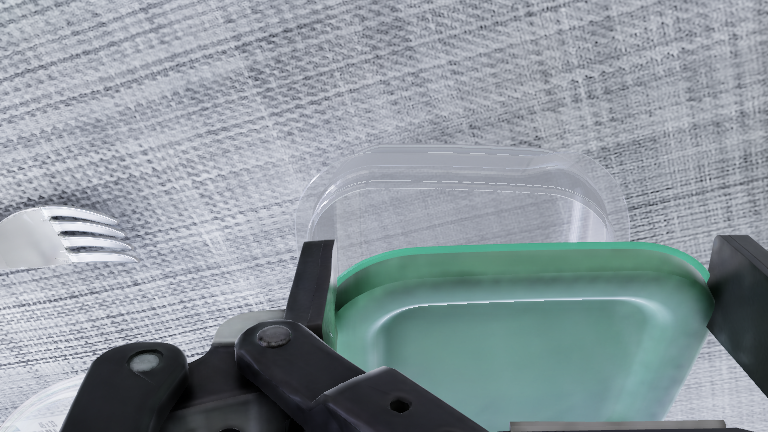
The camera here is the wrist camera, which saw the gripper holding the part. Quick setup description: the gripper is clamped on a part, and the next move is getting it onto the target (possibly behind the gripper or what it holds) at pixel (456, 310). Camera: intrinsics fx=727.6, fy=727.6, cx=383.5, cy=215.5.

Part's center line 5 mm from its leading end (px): (508, 379)
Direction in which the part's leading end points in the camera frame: [-0.01, -0.71, 0.70]
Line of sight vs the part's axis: 58 degrees
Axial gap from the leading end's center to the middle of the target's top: 20 mm
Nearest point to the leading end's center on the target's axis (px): (454, 364)
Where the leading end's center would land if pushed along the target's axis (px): (503, 308)
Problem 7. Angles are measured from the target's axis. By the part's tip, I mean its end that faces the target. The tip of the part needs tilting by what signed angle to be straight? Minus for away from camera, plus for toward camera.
-12°
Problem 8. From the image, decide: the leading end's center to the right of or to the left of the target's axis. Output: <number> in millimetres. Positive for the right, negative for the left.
13
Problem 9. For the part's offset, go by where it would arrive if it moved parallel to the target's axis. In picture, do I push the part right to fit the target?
No
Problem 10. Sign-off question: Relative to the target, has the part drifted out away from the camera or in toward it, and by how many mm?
In toward the camera, 1 mm
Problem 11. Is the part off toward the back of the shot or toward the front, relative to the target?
Toward the front
